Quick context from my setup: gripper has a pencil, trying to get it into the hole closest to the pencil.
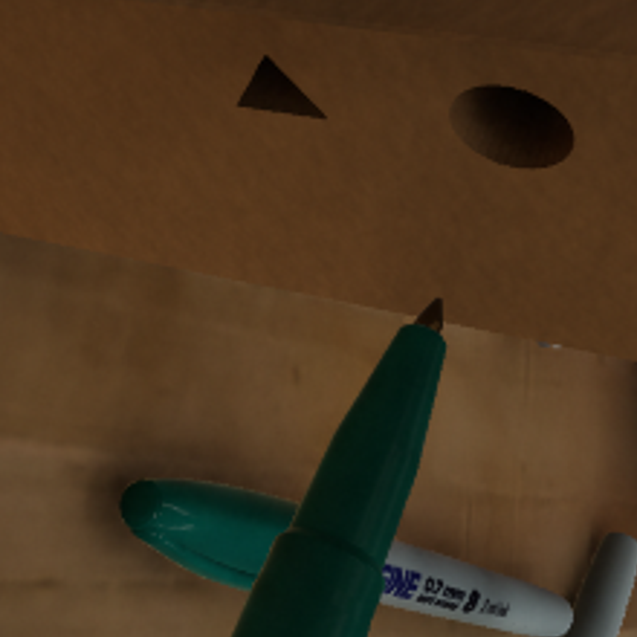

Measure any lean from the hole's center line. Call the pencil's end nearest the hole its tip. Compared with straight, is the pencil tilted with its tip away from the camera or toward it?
It's tilted with its tip toward the camera.
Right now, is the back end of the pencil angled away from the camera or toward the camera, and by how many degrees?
Away from the camera, 6 degrees
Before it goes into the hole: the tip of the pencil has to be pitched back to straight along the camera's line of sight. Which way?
Away from the lens
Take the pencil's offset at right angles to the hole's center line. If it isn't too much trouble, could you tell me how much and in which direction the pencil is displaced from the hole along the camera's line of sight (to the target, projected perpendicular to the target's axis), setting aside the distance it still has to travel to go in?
2.2 mm toward the camera
